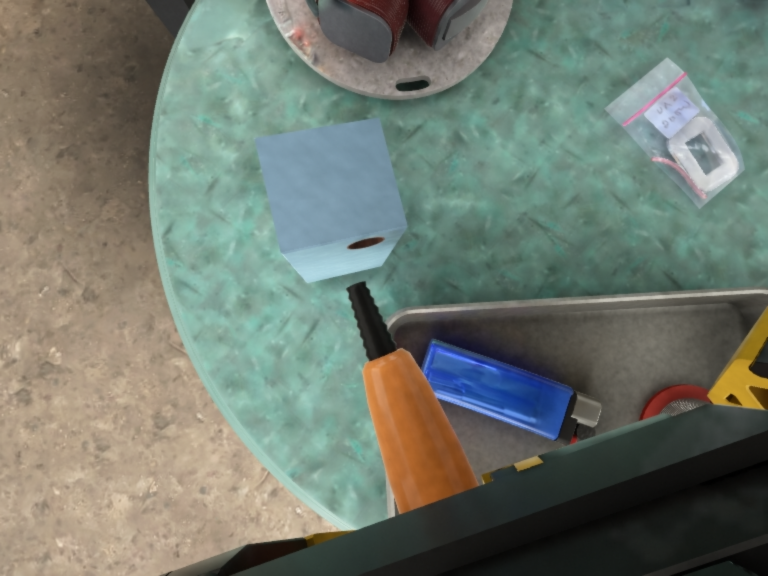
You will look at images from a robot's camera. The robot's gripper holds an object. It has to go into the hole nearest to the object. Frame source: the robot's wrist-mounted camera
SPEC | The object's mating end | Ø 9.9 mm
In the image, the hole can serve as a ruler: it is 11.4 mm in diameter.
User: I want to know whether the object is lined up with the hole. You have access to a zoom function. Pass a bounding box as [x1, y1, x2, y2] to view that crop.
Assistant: [250, 170, 470, 390]
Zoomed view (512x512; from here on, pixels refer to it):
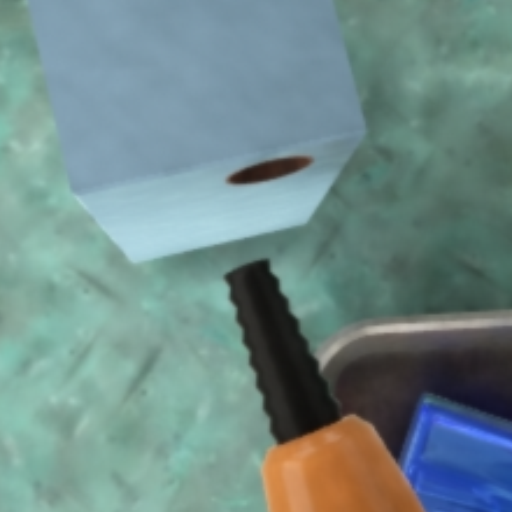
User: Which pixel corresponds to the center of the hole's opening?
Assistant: [269, 171]
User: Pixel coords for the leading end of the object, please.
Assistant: [245, 265]
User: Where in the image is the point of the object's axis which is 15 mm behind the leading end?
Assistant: [286, 370]
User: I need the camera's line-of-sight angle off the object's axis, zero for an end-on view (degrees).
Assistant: 79
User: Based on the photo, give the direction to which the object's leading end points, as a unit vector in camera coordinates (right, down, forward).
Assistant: [-0.37, -0.92, 0.15]
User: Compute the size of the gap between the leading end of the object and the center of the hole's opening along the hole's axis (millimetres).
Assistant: 12
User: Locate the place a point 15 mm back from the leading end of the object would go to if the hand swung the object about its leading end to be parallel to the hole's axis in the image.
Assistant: [272, 375]
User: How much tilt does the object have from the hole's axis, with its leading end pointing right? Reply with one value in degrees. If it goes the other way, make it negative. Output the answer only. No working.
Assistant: -8
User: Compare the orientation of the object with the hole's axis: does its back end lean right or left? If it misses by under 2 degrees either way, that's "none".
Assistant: Right
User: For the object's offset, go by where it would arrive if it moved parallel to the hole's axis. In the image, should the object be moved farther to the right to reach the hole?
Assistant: Yes
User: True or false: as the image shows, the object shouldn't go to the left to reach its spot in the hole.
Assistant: True
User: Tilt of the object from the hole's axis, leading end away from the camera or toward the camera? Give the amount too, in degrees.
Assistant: 5 degrees away
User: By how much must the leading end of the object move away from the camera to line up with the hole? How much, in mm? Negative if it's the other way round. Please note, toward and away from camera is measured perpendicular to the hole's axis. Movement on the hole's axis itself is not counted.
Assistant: 2
